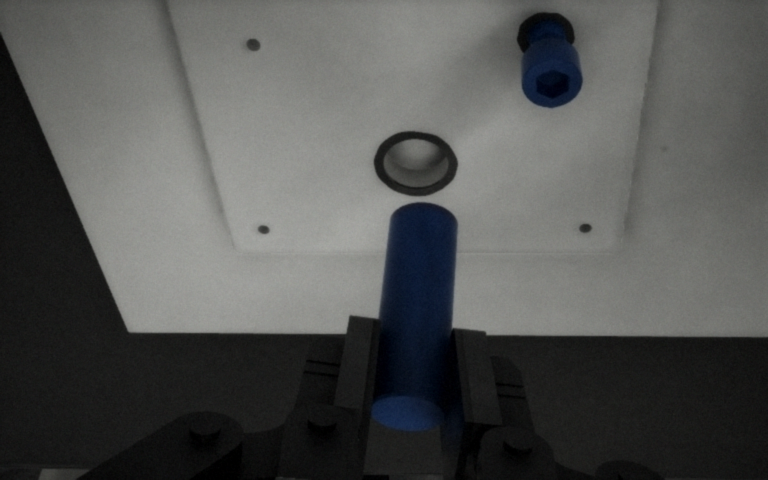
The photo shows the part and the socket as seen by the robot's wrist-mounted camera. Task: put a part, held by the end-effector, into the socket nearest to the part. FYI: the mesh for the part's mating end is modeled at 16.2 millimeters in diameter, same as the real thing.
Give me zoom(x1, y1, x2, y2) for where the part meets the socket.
zoom(170, 60, 580, 470)
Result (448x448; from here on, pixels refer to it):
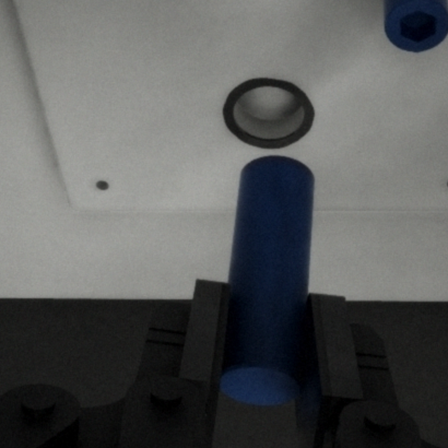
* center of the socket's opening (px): (268, 114)
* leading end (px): (277, 178)
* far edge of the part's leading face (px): (275, 200)
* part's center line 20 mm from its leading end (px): (270, 254)
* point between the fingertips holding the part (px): (263, 348)
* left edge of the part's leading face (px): (240, 175)
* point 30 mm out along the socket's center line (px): (262, 203)
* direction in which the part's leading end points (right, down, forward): [0.09, -0.79, 0.61]
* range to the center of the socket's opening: 23.7 cm
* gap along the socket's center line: 2.8 cm
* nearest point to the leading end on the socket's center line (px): (263, 195)
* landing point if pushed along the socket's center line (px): (281, 97)
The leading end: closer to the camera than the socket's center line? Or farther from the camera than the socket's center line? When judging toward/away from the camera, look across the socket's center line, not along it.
closer
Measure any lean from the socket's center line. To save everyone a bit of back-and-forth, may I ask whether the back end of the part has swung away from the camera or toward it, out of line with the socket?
Away
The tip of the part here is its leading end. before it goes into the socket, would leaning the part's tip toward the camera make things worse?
yes
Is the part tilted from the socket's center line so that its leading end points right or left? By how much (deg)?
1° right
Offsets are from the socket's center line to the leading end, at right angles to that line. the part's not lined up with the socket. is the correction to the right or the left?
to the left
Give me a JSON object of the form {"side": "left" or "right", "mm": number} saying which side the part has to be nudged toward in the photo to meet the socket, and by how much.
{"side": "left", "mm": 3}
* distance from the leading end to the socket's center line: 0.6 cm
